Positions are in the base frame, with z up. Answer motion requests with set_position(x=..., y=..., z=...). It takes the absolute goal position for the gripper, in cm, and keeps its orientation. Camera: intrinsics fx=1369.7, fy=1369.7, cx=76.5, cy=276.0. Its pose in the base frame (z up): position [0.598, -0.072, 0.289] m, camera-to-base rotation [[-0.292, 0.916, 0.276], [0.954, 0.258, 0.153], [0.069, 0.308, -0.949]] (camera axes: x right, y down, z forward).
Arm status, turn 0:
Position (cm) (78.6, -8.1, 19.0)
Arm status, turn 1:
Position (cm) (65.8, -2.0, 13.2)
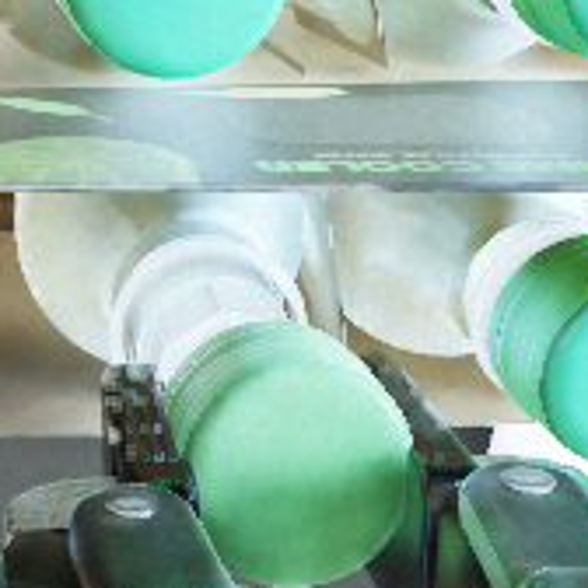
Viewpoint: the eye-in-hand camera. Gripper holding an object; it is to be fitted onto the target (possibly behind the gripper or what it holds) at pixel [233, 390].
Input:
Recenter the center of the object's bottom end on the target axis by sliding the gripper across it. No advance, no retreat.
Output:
set_position(x=65.7, y=-2.3, z=13.2)

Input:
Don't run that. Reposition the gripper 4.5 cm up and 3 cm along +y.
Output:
set_position(x=65.8, y=1.0, z=17.7)
